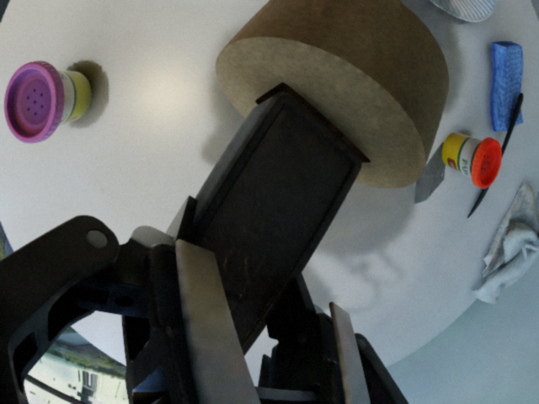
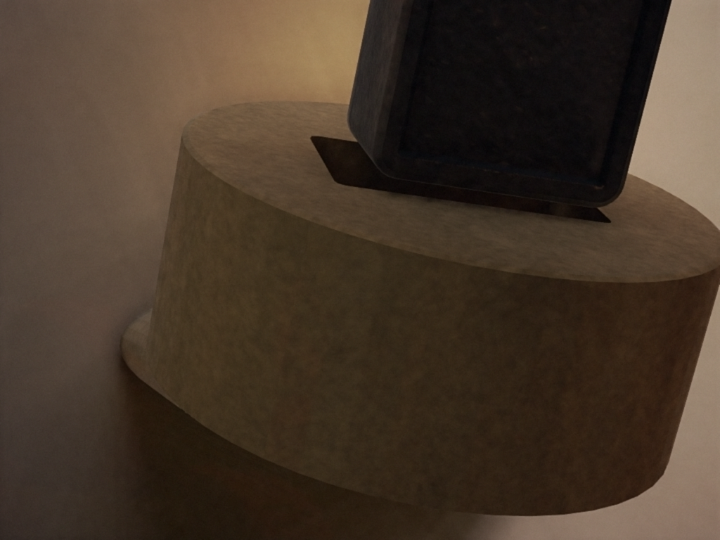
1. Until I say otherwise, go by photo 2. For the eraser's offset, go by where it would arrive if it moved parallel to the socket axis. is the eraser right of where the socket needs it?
yes
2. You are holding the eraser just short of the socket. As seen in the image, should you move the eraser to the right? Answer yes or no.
No
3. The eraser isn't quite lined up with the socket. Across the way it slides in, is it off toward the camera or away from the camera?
toward
